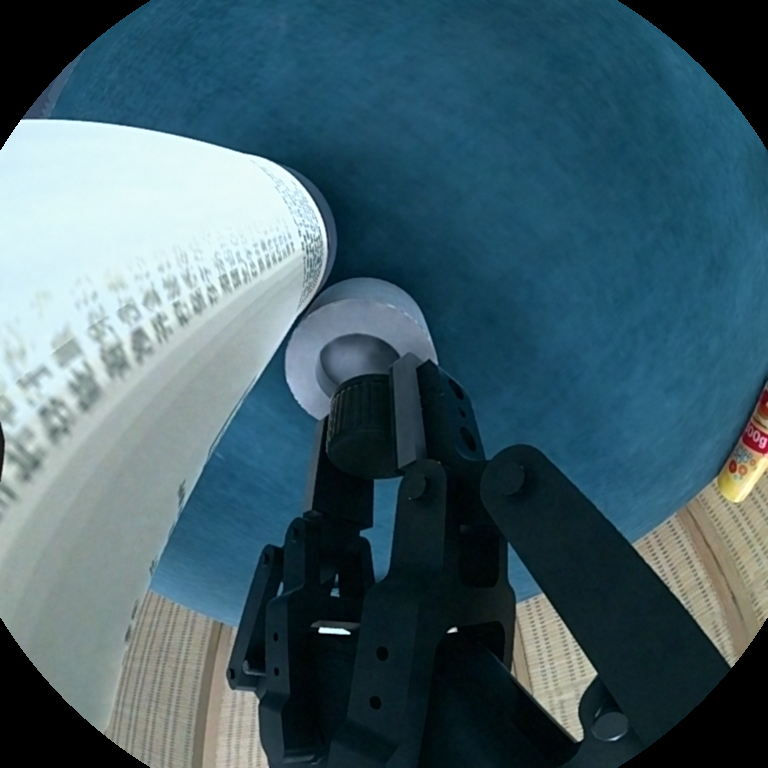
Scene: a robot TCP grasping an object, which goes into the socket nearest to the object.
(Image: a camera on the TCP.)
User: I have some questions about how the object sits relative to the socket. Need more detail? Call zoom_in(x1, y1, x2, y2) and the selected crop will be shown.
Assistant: zoom_in(260, 280, 480, 500)
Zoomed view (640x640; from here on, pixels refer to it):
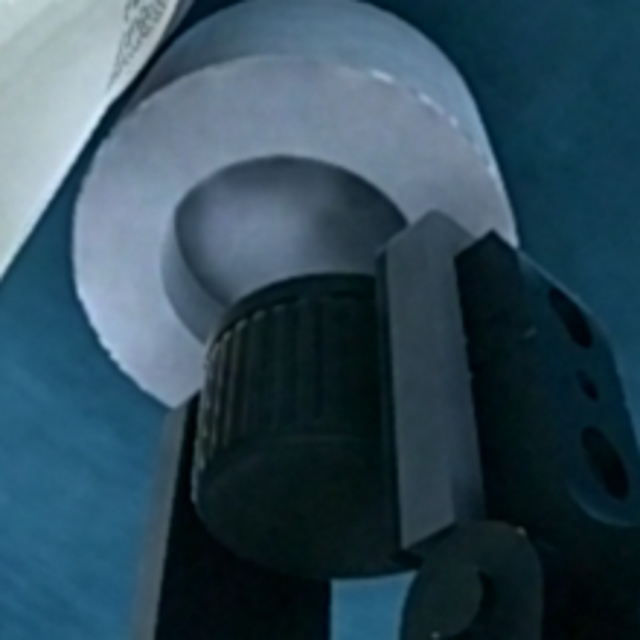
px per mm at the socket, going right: 8.2
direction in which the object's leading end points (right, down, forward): [-0.02, -0.70, 0.71]
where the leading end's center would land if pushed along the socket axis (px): (342, 307)
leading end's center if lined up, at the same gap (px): (284, 334)
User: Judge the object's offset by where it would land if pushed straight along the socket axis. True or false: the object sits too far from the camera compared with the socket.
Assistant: True
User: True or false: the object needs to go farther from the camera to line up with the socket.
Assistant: False
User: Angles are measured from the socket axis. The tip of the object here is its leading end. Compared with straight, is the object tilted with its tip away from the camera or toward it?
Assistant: It's tilted with its tip toward the camera.
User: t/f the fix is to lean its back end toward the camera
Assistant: true
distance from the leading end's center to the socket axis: 8 mm
